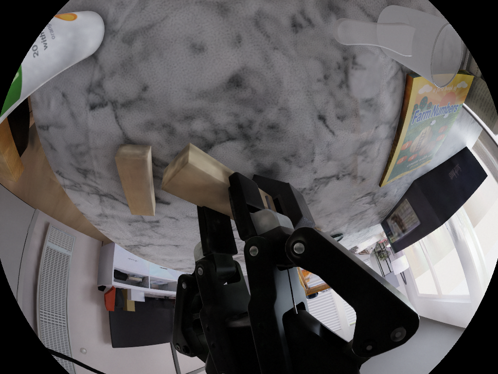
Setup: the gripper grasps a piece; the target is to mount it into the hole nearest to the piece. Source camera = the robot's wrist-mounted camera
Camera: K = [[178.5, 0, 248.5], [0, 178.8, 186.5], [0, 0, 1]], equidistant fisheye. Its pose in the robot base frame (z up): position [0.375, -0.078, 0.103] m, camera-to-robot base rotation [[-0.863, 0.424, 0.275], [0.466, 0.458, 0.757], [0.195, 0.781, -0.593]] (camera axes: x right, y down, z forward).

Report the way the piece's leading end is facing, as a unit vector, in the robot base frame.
[-0.18, 0.98, 0.02]

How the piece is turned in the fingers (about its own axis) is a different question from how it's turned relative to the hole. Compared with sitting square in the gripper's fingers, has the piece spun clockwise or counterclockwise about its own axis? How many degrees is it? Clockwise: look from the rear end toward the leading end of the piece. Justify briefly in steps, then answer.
Across its leading end, its midline runs from (249, 219) to (274, 204)
Square in the fingers, that would run from (249, 218) to (274, 204)
So it's rolled about 1° counterclockwise
Answer: Counterclockwise, 1 deg

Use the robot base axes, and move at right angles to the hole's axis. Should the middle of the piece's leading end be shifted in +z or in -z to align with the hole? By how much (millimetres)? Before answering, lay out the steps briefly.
Move down in the image ≈ 0.1 mm, along [0.73, 0.13, 0.67]
Move away from the camera ≈ -3.0 mm, along [0.66, 0.12, -0.74]
z: 0.1 × 0.67 + -3.0 × -0.74 = 2.3 mm
Answer: +z, 2.3 mm

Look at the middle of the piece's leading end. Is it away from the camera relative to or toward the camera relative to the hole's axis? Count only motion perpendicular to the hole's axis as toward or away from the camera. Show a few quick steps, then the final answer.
Leading end at (261, 212), hole at (266, 214)
Gap along the axis ≈ 3.5 mm
Pushed straight in, it lands at (263, 213)
Its miss has a component of 3.2 px away from the camera
Scale that way ≈ 1.04 px/mm
Offset = 3.2 / 1.04 = 3.1 mm
Answer: Away

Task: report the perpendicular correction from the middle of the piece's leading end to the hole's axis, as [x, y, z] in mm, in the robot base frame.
[-1.9, -0.3, 2.3]

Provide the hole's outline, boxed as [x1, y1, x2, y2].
[251, 197, 284, 231]

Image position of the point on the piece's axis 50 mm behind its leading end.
(211, 185)

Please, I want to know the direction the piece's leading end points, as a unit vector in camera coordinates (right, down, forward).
[0.62, 0.39, 0.68]

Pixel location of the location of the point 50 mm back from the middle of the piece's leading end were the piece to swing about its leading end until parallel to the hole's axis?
(211, 187)

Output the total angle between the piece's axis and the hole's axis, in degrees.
1 deg
